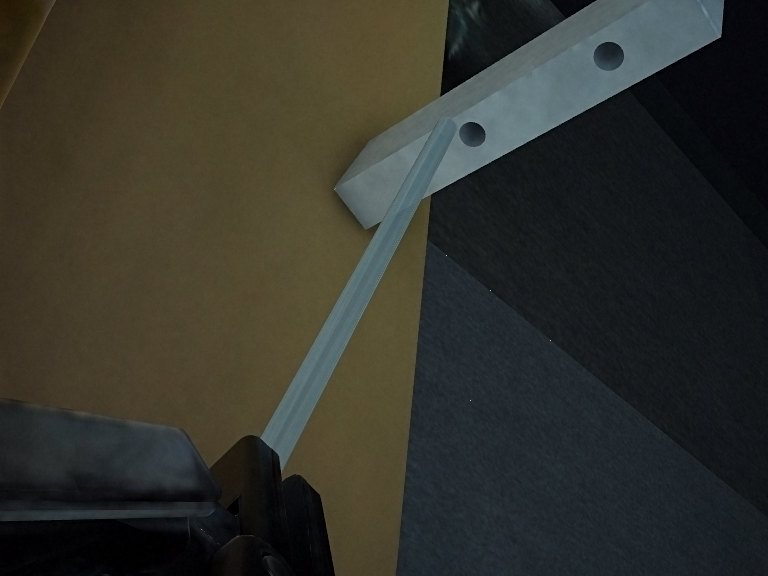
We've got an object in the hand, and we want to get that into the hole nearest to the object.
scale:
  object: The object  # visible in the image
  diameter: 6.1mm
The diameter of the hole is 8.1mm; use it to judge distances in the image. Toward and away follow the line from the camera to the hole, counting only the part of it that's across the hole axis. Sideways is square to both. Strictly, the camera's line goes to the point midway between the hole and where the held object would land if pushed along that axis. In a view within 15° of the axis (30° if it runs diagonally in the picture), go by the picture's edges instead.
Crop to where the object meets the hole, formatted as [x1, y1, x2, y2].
[390, 70, 510, 190]
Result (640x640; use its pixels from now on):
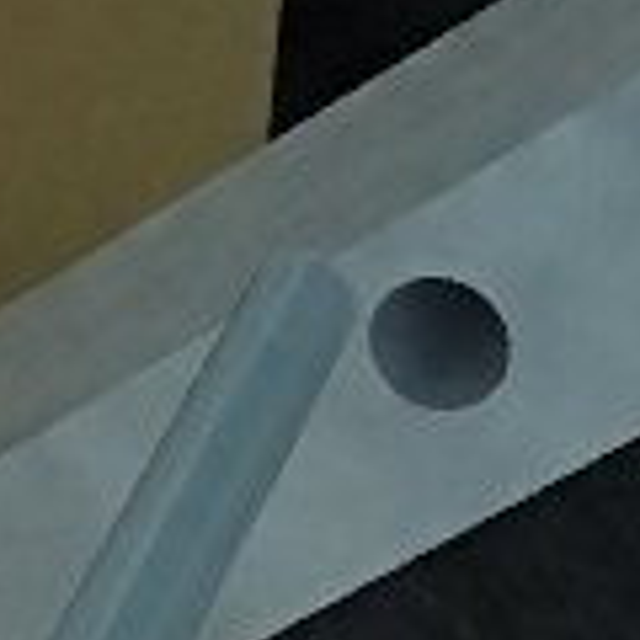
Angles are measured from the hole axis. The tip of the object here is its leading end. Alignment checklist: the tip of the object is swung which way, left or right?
left
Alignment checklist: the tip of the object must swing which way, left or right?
right
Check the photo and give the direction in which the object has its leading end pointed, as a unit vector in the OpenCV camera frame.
[0.29, -0.57, 0.77]
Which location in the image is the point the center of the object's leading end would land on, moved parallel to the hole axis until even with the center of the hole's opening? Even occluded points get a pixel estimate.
(335, 252)
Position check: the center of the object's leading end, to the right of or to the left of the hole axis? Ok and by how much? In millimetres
left, 7.6 mm
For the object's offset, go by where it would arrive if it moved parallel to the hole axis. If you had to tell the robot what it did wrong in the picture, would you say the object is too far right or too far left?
I'd say it's too far left.
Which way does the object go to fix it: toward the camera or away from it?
Away from the camera, 1.6 mm.
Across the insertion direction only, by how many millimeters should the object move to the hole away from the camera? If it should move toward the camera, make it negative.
+1.6 mm
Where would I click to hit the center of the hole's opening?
(439, 344)
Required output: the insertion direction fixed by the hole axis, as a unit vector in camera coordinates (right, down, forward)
[0.32, -0.56, 0.77]
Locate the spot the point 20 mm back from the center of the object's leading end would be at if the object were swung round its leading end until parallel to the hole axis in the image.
(201, 466)
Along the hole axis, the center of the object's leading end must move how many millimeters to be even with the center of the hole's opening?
6.7 mm
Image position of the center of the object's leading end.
(303, 303)
